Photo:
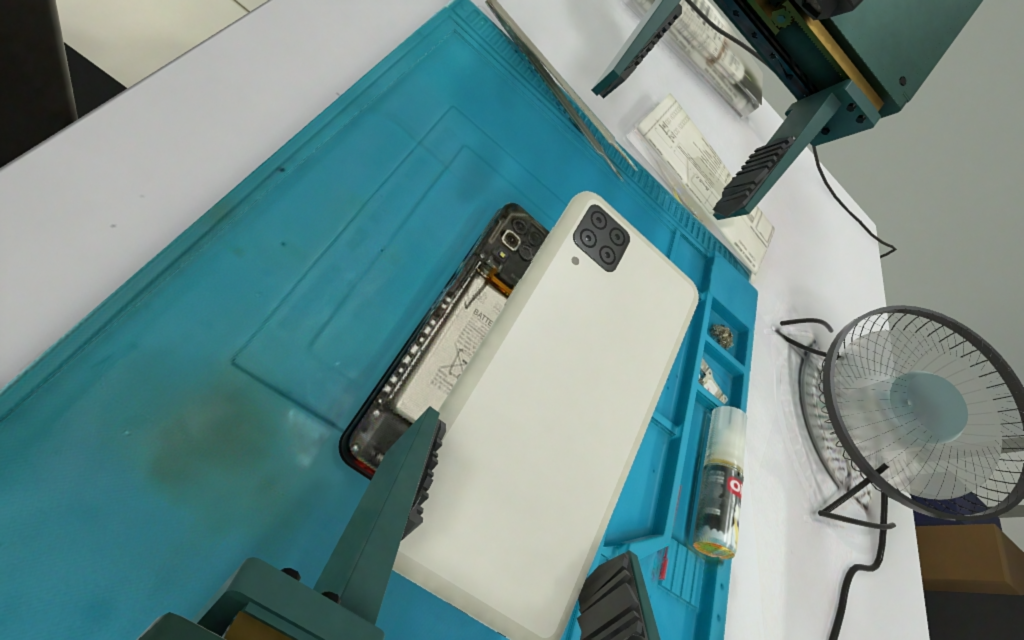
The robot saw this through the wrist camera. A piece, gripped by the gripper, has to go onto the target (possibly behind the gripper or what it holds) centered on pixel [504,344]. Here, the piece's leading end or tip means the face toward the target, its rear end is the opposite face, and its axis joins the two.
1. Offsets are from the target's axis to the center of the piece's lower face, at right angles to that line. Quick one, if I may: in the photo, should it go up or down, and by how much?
Up, 28.9 mm
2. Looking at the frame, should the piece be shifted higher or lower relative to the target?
Higher
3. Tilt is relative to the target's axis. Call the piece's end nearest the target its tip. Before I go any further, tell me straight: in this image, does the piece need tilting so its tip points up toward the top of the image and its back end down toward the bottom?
No
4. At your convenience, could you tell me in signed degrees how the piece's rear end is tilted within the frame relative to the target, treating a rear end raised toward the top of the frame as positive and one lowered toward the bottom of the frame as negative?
-5°
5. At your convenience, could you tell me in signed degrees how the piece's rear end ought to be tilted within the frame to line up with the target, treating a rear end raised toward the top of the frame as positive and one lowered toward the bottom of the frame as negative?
+5°
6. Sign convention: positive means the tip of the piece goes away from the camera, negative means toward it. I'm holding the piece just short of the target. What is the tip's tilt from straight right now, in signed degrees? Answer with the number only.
9
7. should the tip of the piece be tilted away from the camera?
no
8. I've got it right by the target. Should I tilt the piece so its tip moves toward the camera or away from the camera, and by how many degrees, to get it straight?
Tip toward the camera, 9°
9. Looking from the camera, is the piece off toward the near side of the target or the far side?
Near side
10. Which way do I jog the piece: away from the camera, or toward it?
away
